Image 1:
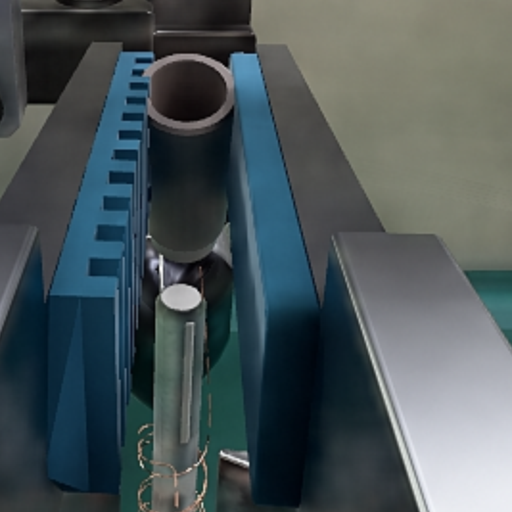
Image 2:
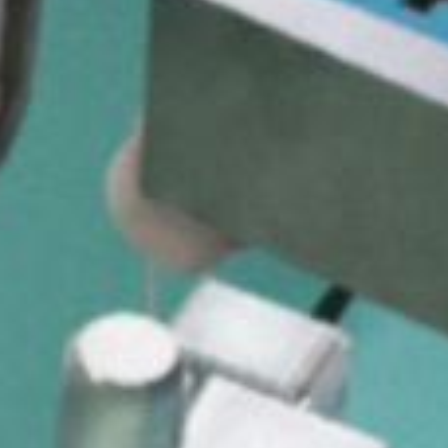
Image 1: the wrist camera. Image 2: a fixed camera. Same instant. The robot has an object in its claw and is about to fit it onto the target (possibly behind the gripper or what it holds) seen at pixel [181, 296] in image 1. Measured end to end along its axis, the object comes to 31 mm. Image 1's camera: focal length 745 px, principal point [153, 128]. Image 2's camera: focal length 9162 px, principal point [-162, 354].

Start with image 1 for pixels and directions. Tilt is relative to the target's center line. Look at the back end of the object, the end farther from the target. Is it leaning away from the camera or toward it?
Toward it
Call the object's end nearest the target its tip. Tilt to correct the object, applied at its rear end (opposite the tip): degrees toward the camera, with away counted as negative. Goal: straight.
-26.9°
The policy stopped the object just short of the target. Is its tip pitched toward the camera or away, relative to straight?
Its tip is pitched away from the camera.
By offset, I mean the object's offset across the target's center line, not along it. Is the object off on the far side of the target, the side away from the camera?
No
